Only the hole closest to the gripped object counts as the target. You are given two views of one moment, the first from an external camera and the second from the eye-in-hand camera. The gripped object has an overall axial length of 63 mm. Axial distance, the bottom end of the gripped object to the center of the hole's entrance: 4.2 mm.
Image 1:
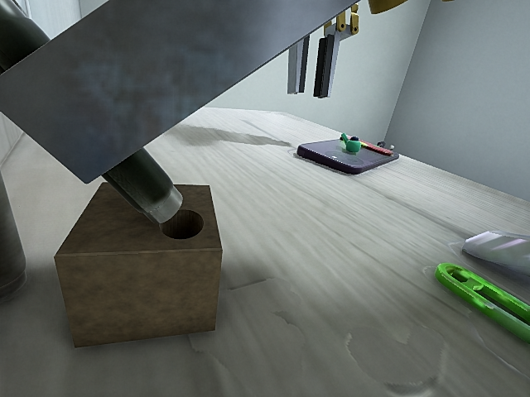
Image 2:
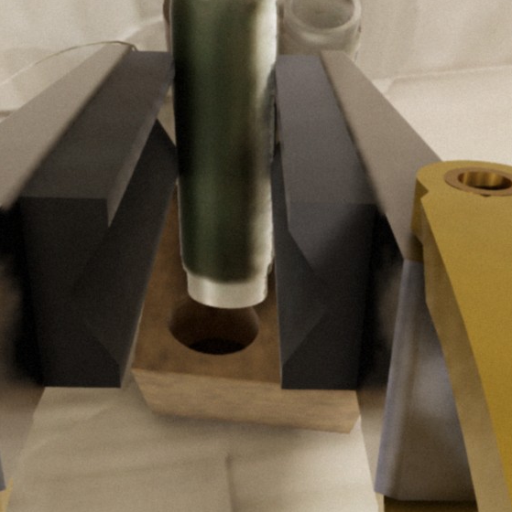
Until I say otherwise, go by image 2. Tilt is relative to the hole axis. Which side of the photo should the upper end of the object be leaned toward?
The left.
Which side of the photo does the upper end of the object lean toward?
The right.
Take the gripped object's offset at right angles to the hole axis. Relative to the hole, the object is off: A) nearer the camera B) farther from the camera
B
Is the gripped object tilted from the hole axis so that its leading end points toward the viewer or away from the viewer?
Toward
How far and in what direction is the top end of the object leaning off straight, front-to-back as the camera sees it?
36° away from the camera
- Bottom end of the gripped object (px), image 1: (167, 208)
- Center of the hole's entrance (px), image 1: (182, 223)
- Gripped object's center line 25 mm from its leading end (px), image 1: (108, 144)
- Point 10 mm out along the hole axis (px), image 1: (182, 195)
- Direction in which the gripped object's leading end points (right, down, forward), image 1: [0.43, 0.70, 0.57]
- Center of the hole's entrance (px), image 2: (213, 321)
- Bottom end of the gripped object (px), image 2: (227, 292)
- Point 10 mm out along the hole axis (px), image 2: (210, 301)
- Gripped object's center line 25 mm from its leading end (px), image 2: (226, 170)
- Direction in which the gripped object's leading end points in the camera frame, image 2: [-0.02, 0.86, 0.51]
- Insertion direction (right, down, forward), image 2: [-0.03, 0.40, 0.92]
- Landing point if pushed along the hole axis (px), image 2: (228, 300)
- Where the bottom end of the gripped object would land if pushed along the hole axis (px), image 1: (167, 219)
